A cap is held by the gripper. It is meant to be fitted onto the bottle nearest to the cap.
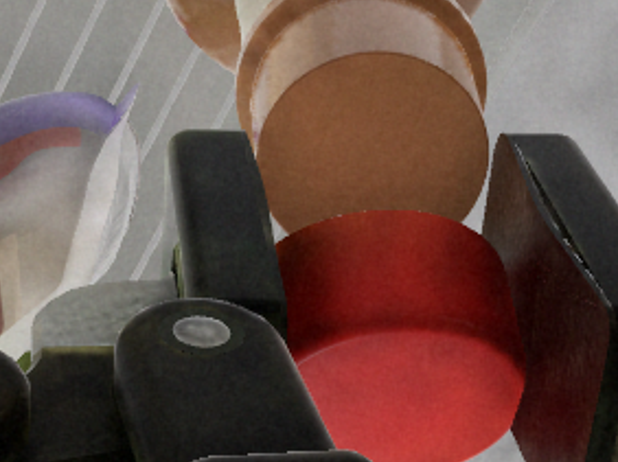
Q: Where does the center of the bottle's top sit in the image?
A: [370, 161]
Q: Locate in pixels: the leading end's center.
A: [369, 298]
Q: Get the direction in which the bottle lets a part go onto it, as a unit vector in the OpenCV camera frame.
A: [0.13, -0.45, 0.88]
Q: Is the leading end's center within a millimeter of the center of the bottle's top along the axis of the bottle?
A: no
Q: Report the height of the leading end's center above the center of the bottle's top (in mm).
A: 16 mm
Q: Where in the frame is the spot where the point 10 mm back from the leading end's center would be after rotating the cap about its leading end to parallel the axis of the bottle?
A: [375, 350]
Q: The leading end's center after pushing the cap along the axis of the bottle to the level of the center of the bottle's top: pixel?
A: [361, 224]
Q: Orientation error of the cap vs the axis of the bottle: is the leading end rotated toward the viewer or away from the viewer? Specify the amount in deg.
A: toward, 25°
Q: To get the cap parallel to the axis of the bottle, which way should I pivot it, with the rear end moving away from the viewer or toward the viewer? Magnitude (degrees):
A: toward, 25°
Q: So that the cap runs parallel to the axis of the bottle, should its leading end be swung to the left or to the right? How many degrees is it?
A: 0°
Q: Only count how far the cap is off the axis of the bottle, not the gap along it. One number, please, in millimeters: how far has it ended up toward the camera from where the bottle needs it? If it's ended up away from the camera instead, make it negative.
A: -7 mm
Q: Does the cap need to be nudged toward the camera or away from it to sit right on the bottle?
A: Toward it
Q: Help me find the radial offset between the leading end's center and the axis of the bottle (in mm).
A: 7 mm
